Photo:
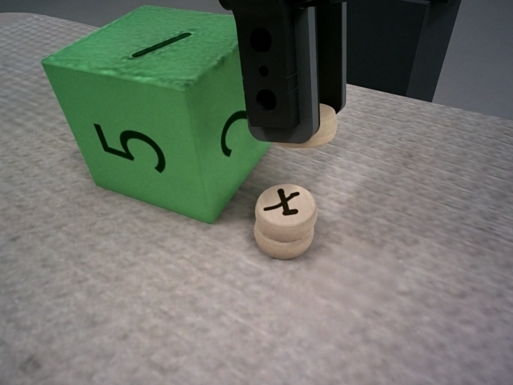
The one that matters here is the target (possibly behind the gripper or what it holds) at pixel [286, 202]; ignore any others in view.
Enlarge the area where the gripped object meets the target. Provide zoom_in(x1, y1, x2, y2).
zoom_in(230, 80, 400, 250)
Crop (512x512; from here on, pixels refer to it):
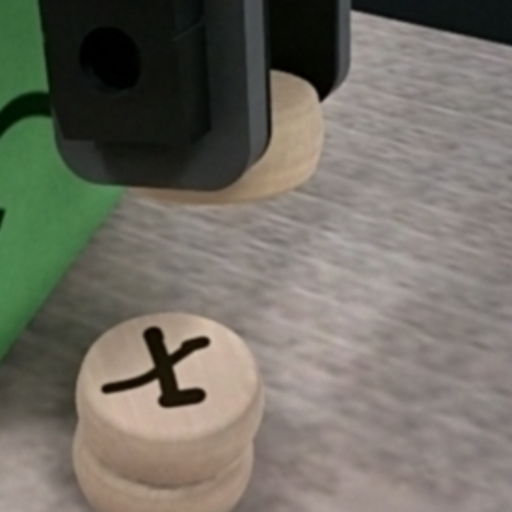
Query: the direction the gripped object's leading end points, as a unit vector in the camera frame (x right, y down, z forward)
[0.07, 0.89, 0.45]
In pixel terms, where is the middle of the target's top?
[169, 368]
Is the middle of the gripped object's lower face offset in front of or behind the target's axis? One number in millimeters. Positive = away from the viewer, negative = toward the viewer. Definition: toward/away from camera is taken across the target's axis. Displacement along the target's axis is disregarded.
6.1
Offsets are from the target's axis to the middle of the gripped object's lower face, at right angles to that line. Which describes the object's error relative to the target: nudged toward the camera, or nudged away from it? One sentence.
It's nudged away from the camera.
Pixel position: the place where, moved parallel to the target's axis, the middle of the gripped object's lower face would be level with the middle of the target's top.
[210, 336]
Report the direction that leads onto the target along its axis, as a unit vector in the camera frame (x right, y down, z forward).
[0.06, 0.72, 0.69]
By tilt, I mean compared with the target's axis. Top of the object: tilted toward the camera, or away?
Away
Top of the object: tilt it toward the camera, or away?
Toward
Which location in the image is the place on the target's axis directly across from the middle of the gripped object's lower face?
[168, 205]
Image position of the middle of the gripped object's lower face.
[214, 174]
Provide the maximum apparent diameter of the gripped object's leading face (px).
201 px
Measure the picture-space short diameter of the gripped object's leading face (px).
65 px
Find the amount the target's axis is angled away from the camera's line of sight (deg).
45°
